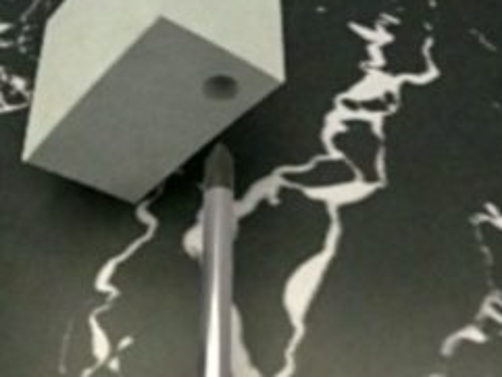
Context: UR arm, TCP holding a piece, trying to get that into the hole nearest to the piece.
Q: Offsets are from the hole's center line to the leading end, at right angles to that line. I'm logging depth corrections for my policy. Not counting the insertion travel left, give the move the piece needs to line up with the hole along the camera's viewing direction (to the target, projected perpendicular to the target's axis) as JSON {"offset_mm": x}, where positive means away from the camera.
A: {"offset_mm": -5.3}
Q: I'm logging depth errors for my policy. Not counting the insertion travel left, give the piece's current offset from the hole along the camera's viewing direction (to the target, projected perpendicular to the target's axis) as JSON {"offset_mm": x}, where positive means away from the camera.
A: {"offset_mm": 5.3}
